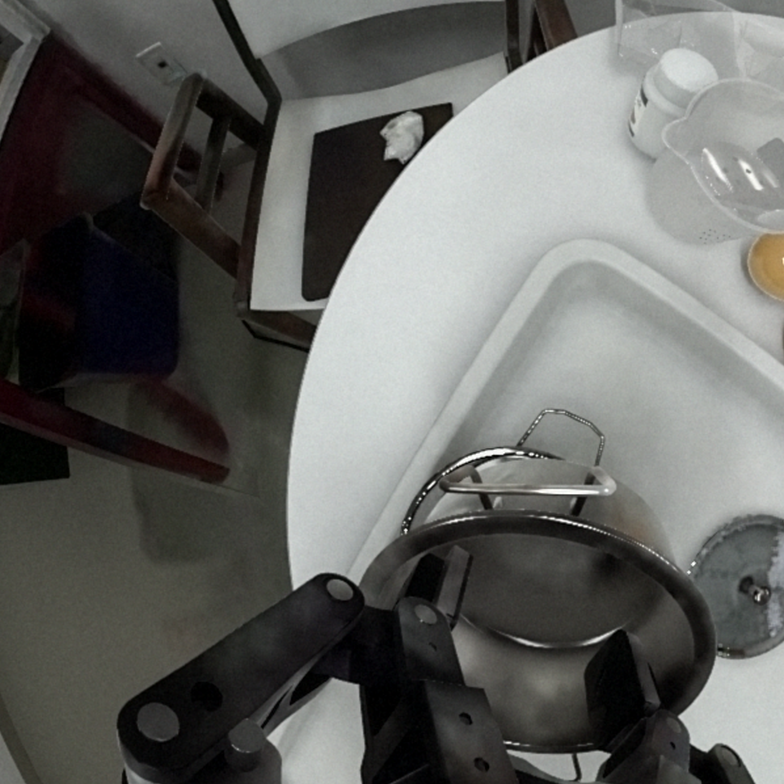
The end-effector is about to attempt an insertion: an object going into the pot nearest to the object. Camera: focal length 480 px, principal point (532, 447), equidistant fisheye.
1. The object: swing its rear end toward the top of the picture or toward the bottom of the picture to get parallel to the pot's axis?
Up
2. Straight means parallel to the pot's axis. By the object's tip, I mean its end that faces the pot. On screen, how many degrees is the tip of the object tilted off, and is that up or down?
24°, up
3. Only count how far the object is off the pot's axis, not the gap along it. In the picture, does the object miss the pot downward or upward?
It misses upward in the picture.
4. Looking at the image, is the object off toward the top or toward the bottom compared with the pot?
It's off toward the top of the image.
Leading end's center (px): (546, 565)
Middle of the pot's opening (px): (509, 562)
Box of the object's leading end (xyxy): [430, 457, 667, 645]
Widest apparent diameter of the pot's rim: 212 px
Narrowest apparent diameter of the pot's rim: 202 px
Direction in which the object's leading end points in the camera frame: [0.13, -0.42, 0.90]
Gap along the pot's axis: 33.8 mm
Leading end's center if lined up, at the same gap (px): (506, 588)
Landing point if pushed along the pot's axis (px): (542, 543)
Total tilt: 25°
